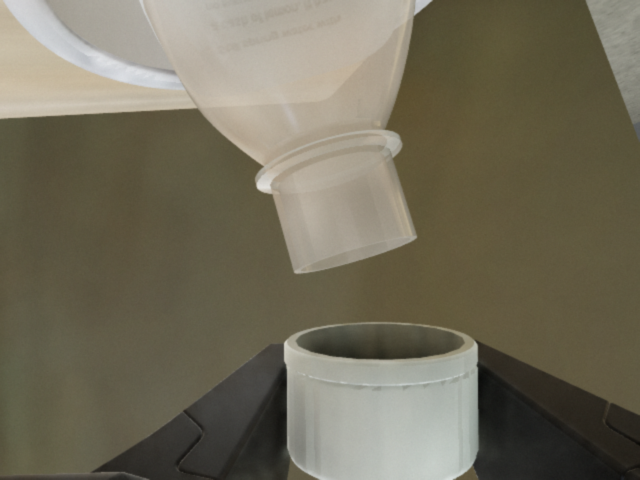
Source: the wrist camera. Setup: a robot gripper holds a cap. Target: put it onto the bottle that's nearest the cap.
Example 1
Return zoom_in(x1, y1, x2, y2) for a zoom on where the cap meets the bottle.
zoom_in(150, 160, 470, 480)
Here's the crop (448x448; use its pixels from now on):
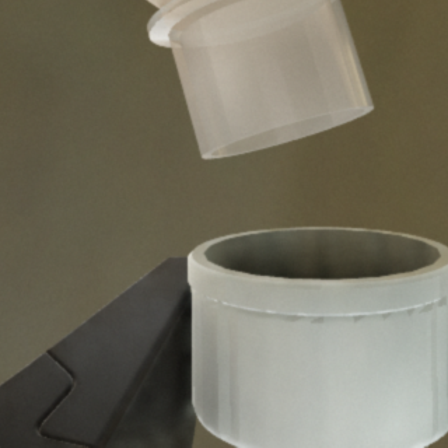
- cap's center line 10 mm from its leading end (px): (321, 331)
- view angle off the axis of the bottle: 84 degrees

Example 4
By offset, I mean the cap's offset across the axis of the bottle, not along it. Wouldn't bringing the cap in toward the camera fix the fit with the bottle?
No

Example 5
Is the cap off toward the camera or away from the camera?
toward the camera
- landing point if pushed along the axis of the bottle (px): (284, 125)
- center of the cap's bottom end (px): (320, 250)

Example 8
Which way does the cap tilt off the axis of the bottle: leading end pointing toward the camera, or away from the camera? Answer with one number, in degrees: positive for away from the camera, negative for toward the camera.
-10

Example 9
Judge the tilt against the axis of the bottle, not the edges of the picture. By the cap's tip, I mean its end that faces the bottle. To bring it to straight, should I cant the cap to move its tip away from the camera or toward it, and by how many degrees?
Tip away from the camera, 10°

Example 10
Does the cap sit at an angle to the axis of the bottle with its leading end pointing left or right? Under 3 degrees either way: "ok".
right

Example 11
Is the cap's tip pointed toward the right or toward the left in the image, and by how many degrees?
Toward the right, 15°
